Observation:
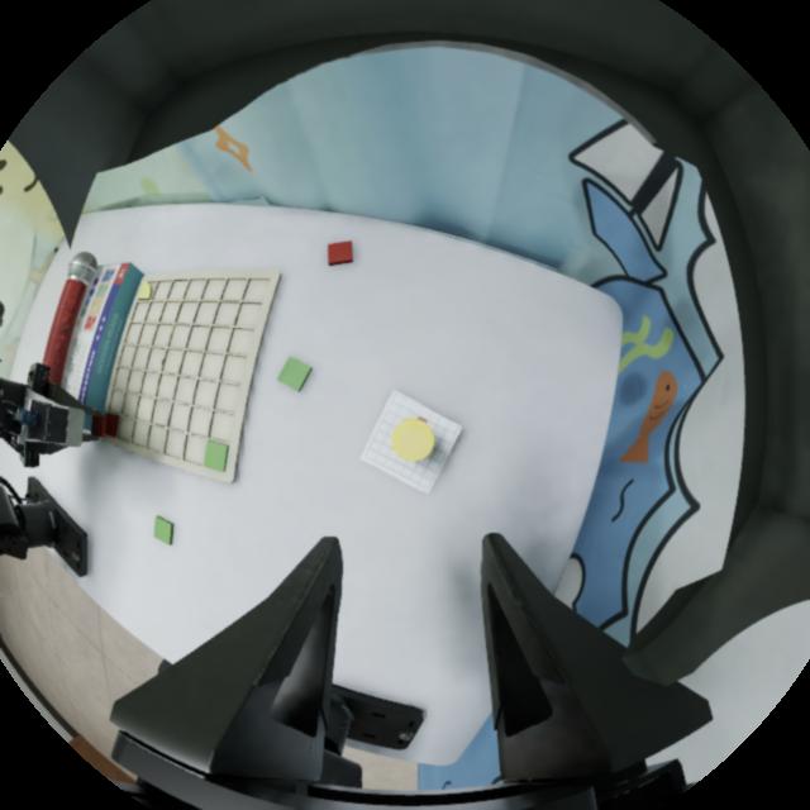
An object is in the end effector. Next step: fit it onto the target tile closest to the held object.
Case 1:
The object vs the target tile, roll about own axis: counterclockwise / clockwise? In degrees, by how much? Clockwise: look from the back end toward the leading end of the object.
Counterclockwise, 5°
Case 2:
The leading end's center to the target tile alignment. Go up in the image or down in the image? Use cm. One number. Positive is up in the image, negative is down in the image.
+0.36
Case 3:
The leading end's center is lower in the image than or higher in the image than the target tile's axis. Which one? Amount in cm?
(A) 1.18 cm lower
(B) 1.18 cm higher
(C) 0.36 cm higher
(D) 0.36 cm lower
D
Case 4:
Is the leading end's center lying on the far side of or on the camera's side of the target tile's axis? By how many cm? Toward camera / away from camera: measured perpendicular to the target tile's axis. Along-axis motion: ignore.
Can't tell exactly from this view: somewhere between 0.10 cm to the camera's side and 1.10 cm to the far side. I'd look again from closer, or from another side.
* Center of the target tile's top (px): (110, 424)
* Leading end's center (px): (100, 426)
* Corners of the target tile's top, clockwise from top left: (106, 412), (117, 415), (114, 436), (103, 433)
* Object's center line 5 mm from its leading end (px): (97, 425)
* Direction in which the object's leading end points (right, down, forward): [-0.01, 0.14, 0.99]
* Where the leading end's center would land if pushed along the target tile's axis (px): (106, 427)
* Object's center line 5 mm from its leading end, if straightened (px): (97, 425)
